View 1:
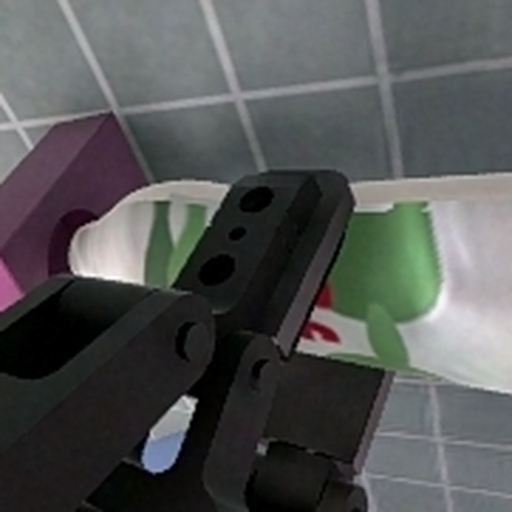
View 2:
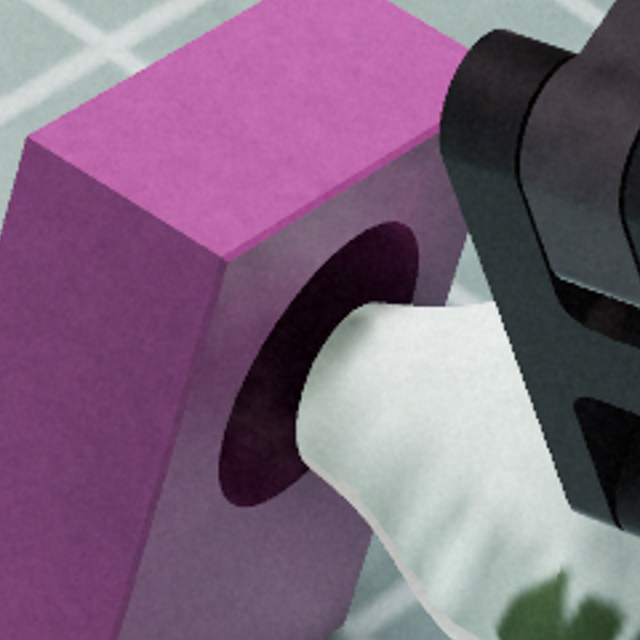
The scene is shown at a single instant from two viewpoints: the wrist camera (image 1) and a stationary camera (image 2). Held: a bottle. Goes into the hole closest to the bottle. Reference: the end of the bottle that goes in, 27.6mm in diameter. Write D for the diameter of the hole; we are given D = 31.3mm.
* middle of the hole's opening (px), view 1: (84, 264)
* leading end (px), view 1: (89, 254)
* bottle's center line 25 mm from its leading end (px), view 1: (160, 258)
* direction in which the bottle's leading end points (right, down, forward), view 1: [-0.77, -0.02, 0.64]
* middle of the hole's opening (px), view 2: (319, 365)
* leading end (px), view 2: (340, 383)
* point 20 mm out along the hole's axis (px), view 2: (488, 470)
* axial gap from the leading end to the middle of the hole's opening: 1.7 mm
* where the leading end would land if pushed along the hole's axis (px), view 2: (326, 374)
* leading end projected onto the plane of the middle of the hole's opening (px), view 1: (84, 254)
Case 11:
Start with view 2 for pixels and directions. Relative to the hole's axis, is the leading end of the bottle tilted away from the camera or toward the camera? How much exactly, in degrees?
away, 6.1°
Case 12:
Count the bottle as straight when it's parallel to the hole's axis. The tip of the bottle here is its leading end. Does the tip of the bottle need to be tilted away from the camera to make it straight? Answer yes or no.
no
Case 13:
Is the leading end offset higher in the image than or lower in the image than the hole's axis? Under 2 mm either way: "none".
none
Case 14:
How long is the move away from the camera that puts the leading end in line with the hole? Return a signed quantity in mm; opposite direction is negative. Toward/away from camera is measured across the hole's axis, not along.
-2.9
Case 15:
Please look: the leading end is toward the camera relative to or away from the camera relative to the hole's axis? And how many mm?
away, 2.9 mm
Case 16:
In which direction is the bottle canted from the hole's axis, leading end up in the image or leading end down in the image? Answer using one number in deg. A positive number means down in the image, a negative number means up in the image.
+8.0
